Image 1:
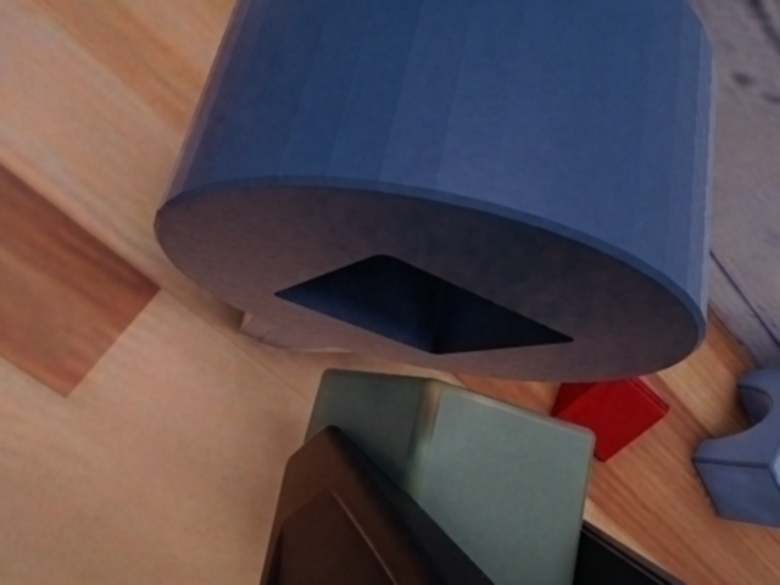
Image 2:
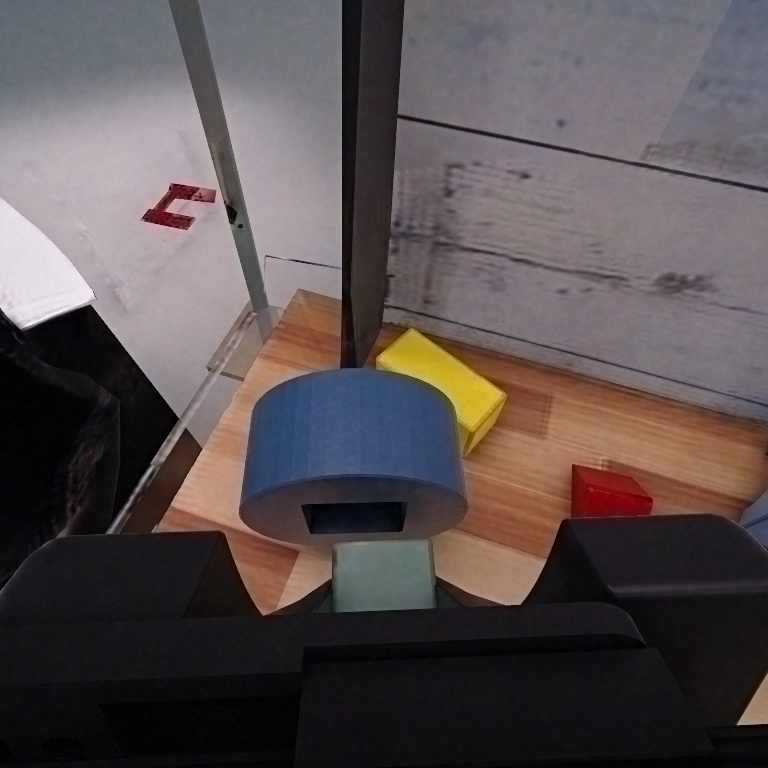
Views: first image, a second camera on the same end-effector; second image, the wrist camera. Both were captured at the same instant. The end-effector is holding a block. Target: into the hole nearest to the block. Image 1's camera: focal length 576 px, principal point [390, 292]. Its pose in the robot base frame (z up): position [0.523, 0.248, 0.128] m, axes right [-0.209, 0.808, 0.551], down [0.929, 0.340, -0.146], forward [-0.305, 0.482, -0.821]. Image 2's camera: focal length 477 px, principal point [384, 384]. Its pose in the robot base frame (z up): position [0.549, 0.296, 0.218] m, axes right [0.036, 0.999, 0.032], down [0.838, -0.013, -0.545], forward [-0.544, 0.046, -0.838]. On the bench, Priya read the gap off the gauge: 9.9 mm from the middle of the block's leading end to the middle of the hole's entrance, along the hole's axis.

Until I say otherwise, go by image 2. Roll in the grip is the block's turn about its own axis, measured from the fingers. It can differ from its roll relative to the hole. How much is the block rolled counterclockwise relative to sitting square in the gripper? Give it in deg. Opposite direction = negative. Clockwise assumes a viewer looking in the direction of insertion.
-1
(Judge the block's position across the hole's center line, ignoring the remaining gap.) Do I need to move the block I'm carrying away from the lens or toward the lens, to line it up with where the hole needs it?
I need to move it away from the lens.
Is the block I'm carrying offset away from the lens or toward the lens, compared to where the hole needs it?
It's offset toward the lens.
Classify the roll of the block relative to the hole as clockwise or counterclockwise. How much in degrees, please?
0 degrees
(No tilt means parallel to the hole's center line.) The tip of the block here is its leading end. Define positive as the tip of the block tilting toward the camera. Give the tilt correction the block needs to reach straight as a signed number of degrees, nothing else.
-5
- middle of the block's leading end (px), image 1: [452, 396]
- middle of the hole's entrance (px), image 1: [414, 316]
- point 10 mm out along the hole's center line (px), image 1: [401, 382]
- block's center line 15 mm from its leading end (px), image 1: [428, 500]
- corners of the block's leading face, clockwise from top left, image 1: [321, 364], [432, 374], [601, 432], [465, 409]
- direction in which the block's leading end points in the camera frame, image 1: [0.25, -0.94, 0.23]
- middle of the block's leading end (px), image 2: [380, 547]
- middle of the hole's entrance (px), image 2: [355, 519]
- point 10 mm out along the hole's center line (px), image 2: [355, 550]
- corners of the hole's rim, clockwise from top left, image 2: [299, 504], [408, 501], [402, 531], [310, 534]
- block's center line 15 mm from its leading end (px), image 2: [382, 598]
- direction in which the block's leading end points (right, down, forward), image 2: [-0.04, -0.88, 0.47]
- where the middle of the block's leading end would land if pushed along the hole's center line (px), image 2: [379, 516]
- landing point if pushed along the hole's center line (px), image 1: [464, 332]
